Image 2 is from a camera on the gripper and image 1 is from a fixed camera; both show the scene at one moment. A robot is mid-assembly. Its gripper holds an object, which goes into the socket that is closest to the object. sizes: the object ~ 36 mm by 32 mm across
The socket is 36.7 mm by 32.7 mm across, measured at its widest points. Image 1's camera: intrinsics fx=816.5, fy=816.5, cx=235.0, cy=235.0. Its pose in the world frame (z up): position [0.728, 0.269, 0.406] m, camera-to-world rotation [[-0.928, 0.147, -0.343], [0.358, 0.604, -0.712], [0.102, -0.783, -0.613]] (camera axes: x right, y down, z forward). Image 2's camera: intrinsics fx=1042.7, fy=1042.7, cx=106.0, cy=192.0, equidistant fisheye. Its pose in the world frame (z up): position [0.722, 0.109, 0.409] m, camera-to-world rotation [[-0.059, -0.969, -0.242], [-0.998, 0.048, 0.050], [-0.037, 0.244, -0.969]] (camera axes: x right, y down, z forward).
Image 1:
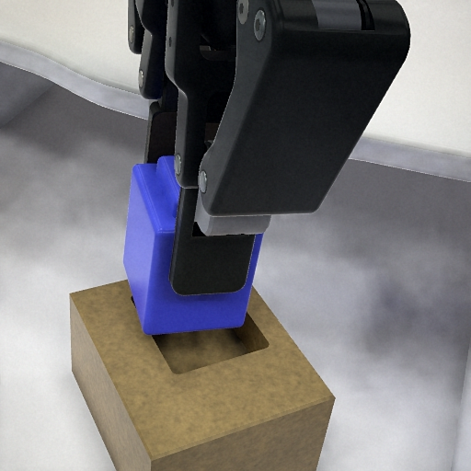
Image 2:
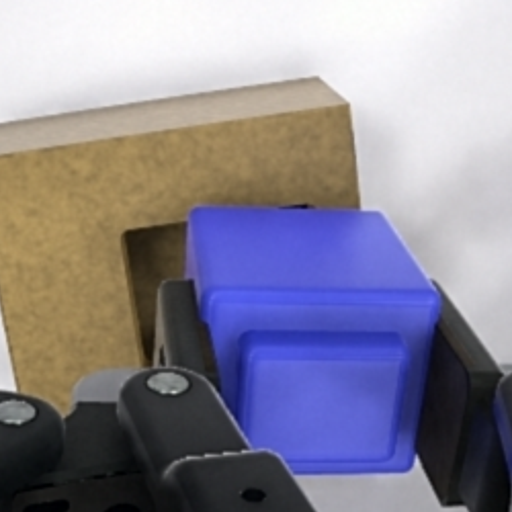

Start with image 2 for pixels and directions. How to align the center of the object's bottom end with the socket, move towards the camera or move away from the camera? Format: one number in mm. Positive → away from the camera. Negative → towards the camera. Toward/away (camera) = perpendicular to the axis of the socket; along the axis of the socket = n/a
+0.5
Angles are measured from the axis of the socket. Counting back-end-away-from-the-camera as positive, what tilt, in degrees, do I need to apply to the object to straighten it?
-4 degrees
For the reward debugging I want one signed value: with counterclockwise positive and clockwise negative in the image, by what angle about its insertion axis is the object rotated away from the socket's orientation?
-10°
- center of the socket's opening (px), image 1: (198, 320)
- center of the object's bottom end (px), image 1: (181, 295)
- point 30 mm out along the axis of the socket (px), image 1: (206, 247)
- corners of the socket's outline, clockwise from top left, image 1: (128, 295), (219, 273), (271, 346), (174, 375)
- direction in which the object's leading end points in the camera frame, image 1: [-0.16, 0.80, 0.58]
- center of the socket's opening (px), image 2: (228, 299)
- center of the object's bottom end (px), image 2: (281, 287)
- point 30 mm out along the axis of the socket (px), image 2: (242, 363)
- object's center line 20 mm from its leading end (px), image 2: (297, 334)
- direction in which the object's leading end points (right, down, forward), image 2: [0.02, -0.31, 0.95]
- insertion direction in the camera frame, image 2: [0.04, -0.24, 0.97]
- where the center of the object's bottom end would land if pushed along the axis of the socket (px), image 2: (279, 282)
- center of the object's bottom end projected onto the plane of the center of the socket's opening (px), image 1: (180, 302)
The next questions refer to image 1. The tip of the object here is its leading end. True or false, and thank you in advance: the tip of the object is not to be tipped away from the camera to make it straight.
False
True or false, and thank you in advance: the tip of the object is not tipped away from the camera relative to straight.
True
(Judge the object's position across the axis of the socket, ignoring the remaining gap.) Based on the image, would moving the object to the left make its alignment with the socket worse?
Yes
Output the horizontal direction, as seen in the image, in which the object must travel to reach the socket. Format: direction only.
right
